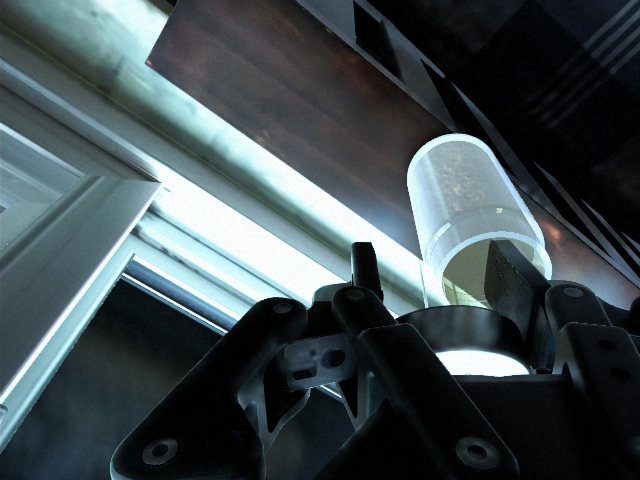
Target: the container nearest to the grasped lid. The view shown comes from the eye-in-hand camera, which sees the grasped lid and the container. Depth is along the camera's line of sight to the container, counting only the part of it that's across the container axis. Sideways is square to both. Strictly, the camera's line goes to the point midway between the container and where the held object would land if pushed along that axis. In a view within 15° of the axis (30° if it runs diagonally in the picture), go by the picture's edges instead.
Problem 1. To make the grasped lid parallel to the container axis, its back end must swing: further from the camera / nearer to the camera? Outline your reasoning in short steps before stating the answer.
Leading end at [443, 344]
10 mm back along its center line: [448, 376]
If it were straight, that would be at [449, 370]
The difference has a component of 6.9 px further from the camera
At about 2.48 px/mm, that's 6.9 / 2.48 = 2.8 mm
Its back end leans asin(2.8 / 10) = 16° that way, so its leading end points nearer to the camera
Answer: Nearer
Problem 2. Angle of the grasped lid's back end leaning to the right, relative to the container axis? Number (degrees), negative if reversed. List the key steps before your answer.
Leading end at [443, 344]
10 mm back along its center line: [448, 376]
If it were straight, that would be at [449, 370]
The difference has a component of 2.6 px to the left
At about 3.55 px/mm, that's 2.6 / 3.55 = 0.7 mm
Its back end leans asin(0.7 / 10) = 4° that way, so its leading end points to the right
Answer: -4
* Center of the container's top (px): [492, 279]
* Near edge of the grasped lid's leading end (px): [425, 307]
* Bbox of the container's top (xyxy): [435, 232, 551, 321]
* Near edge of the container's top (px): [480, 233]
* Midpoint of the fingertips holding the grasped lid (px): [427, 266]
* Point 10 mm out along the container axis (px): [500, 298]
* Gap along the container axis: 26.7 mm
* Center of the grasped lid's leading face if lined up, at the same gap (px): [515, 334]
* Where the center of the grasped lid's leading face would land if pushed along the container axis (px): [431, 290]
